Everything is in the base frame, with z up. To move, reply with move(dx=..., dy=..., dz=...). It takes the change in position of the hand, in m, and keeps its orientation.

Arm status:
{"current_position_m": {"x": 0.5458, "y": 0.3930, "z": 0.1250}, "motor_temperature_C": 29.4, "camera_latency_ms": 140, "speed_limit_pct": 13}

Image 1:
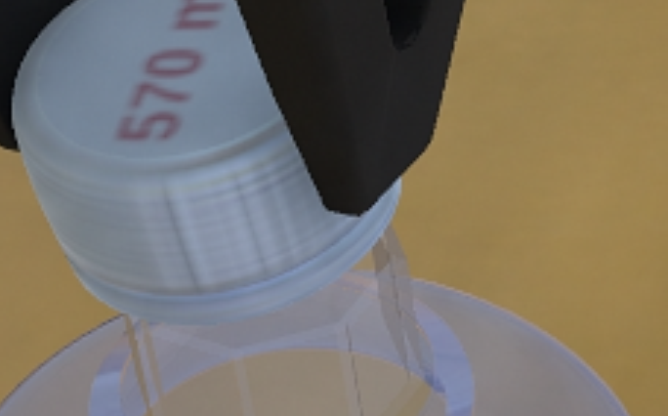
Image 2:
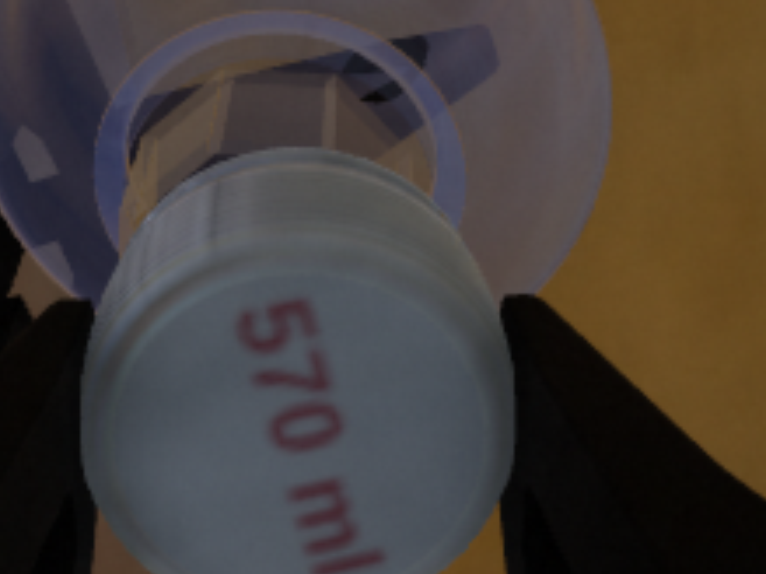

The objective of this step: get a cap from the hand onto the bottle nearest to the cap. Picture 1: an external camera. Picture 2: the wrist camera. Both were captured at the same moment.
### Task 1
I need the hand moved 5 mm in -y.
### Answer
move(dx=0.0000, dy=-0.0050, dz=0.0000)
